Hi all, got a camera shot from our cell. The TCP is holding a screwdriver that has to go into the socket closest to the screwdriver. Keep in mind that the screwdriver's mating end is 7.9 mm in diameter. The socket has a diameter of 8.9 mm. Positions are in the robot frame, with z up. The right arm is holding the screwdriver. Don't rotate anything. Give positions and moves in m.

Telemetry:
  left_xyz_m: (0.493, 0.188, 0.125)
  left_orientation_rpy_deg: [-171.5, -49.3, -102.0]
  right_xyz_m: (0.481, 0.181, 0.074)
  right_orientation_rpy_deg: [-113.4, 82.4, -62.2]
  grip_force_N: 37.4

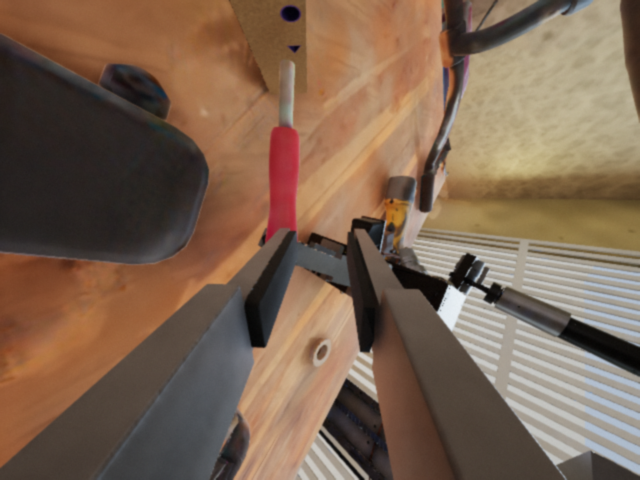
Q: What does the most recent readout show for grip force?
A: 37.4 N
